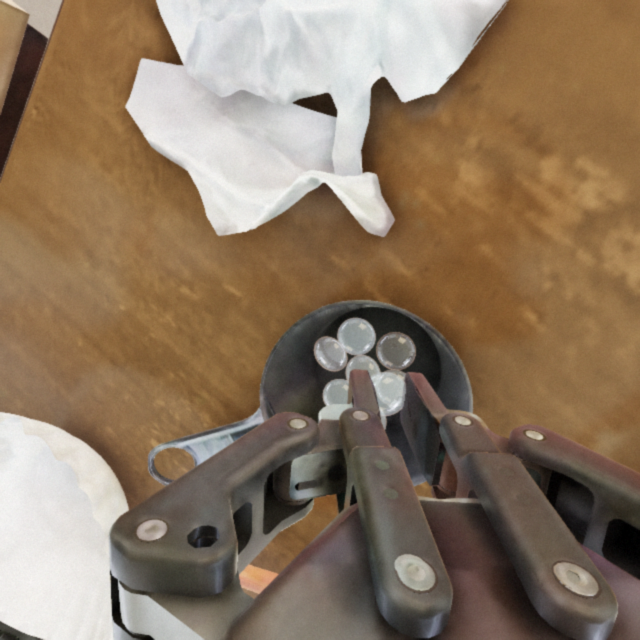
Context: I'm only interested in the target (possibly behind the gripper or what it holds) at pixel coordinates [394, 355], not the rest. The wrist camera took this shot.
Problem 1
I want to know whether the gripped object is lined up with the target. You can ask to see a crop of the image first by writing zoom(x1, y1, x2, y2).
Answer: zoom(320, 320, 420, 420)
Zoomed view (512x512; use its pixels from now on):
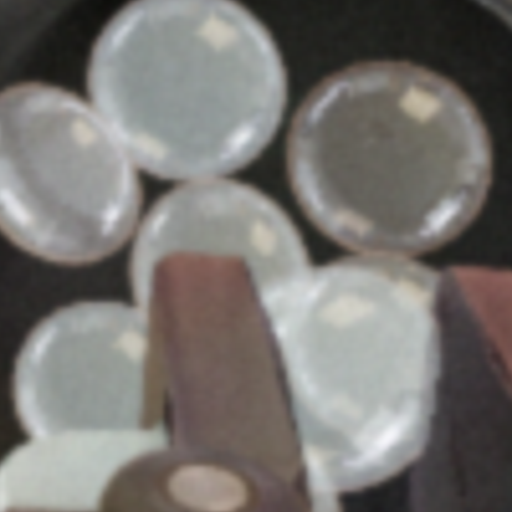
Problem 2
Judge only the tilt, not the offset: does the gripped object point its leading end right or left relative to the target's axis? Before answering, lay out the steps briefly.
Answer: Leading end at [321, 357]
10 mm back along its center line: [340, 428]
If it were straight, that would be at [303, 411]
The difference has a component of 40.3 px right
At about 13.66 px/mm, that's 40.3 / 13.66 = 3.0 mm
Its rear end leans asin(3.0 / 10) = 17° that way, so its leading end points left
So: left
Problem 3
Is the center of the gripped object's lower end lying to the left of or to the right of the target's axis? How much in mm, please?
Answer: 0.2 mm left
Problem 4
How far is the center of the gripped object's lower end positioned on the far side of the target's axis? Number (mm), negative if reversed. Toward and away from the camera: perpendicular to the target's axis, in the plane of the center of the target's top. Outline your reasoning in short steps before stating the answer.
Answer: Leading end at [321, 357], target at [381, 179]
Gap along the axis ≈ 32.6 mm
Pushed straight on, it lands at [367, 215]
Its miss has a component of 38.3 px to the far side
Scale that way ≈ 10.08 px/mm
Offset = 38.3 / 10.08 = 3.8 mm
So: +3.8
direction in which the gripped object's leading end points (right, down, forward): [0.00, -0.37, 0.93]
